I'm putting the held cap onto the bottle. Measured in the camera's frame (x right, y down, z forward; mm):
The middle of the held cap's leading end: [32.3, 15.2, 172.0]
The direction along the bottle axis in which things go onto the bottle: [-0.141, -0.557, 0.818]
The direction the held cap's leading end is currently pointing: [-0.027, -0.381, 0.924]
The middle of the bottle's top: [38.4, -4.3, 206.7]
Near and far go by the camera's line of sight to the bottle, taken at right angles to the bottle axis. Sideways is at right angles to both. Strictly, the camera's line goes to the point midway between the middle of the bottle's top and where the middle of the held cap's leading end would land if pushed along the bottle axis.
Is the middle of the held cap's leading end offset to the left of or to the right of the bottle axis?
Left
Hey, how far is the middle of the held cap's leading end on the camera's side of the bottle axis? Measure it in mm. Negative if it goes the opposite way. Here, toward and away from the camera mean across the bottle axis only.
8
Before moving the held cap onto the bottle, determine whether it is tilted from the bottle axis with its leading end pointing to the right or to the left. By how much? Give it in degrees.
Right, 0.3 degrees
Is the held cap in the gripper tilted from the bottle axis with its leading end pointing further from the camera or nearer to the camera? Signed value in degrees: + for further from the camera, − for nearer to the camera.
13.5
